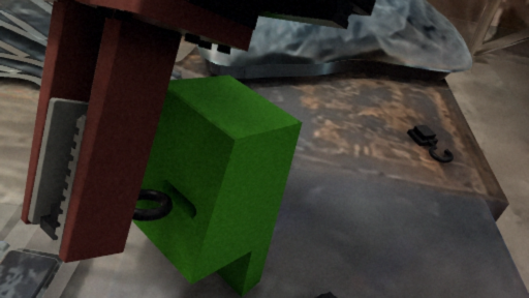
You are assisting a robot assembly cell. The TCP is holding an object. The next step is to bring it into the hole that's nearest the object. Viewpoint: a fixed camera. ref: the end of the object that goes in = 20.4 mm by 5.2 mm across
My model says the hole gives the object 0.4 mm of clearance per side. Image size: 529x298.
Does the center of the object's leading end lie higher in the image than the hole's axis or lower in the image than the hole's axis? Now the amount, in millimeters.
Higher, 1.7 mm

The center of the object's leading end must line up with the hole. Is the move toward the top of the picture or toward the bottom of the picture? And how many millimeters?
Down, 1.7 mm

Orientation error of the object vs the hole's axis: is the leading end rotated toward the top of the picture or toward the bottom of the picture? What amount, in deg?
Down, 2°

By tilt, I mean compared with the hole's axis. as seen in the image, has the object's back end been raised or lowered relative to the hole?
it's been raised.

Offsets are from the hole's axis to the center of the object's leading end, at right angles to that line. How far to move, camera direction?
2.7 mm toward the camera.
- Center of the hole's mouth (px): (178, 198)
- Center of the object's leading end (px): (168, 197)

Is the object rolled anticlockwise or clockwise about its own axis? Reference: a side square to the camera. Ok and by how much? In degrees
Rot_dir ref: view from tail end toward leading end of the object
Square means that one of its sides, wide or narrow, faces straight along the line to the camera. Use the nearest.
Clockwise, 33°
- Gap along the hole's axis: 2.6 mm

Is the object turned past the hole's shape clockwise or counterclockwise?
counterclockwise

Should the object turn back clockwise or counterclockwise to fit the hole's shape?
clockwise
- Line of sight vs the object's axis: 56°

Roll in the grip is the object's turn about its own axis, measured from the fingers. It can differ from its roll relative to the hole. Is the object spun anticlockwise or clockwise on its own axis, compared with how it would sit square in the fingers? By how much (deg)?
Clockwise, 2°
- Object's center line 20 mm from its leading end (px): (120, 211)
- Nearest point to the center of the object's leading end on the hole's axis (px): (173, 200)
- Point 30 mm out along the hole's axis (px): (107, 224)
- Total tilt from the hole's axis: 2°
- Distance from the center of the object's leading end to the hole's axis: 3.2 mm
